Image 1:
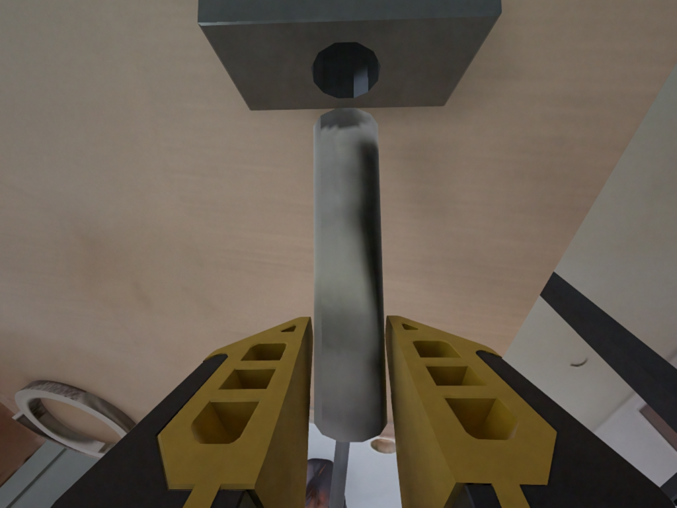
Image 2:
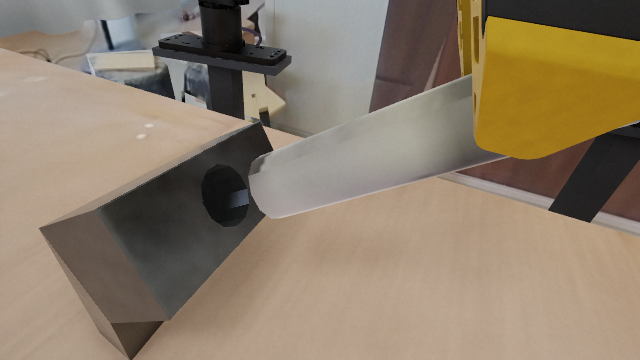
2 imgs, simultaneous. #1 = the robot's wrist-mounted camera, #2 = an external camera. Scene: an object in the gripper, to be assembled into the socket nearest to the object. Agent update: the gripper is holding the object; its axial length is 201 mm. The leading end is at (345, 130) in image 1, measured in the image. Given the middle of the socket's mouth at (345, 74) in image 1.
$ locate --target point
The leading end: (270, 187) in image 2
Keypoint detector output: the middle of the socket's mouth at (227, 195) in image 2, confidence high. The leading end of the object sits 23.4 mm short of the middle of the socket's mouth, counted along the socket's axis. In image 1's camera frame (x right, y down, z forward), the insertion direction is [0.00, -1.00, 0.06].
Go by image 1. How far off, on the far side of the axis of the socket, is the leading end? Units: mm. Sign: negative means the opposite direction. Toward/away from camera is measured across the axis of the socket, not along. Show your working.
Image 1: leading end at (345, 130), socket at (345, 74)
Image 2: leading end at (270, 187), socket at (227, 195)
Let g be the gap along the axis, d the offset away from image 1's camera, and s the offset to the right in image 1
s ≈ -0.2 mm
In image 1 it looks 18.6 mm out along the axis: 0.75 g + 0.66 d = 18.6
In image 2 it looks 1.6 mm across the axis (down is positive): 0.95 d - 0.3 s = 1.6
Solving: g = 23.4 mm, d = 1.6 mm
=> 1.6
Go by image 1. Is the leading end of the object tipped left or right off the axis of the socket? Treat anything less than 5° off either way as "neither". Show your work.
Leading end at (345, 130)
50 mm back along its center line: (345, 247)
If it were straight, that would be at (346, 248)
The difference has a component of 0.8 px left
At about 2.48 px/mm, that's 0.8 / 2.48 = 0.3 mm
Its back end leans asin(0.3 / 50) = 0° that way
=> neither
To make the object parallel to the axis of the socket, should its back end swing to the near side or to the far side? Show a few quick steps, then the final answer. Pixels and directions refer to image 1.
If it were straight, the object would be seen about 58° from end-on
It's seen about 56° from end-on
Its back end leans 58 - 56 = 2° to the near side, so its leading end points to the far side
=> far side
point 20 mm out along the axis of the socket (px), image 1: (346, 119)
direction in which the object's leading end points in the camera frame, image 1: [0.00, -0.99, 0.11]
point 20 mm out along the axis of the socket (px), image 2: (262, 185)
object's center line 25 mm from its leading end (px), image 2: (322, 170)
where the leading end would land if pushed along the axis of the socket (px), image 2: (228, 198)
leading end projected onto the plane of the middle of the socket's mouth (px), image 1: (345, 77)
